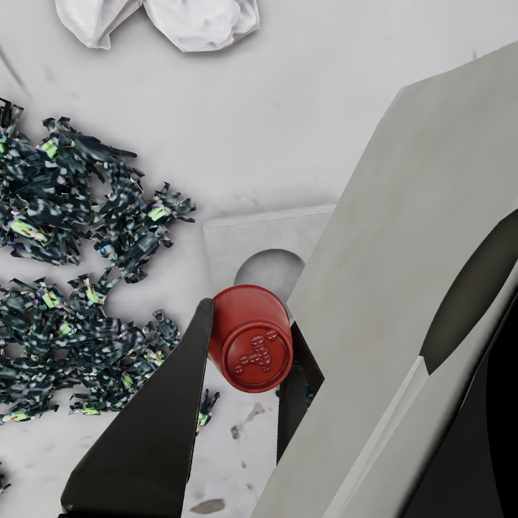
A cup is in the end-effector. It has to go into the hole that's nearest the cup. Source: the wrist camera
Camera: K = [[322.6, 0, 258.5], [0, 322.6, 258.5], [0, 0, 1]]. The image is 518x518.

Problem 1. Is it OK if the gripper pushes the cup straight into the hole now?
No. Swing the cup's tail end 5.8° to the left and 8.8° away from the viewer, pivoting on its leading end. Shift the cup 18.7 mm to the right. Then slide it straight in.
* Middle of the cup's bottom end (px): (245, 328)
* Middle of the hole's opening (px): (273, 287)
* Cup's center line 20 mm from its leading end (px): (252, 345)
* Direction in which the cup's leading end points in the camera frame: [-0.17, -0.10, 0.98]
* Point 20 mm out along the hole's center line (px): (280, 302)
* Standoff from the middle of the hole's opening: 34.3 mm
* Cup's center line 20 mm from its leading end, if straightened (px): (249, 354)
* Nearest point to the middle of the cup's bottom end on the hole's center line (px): (286, 315)
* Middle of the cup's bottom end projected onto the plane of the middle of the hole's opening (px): (239, 298)
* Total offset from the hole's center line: 18.7 mm
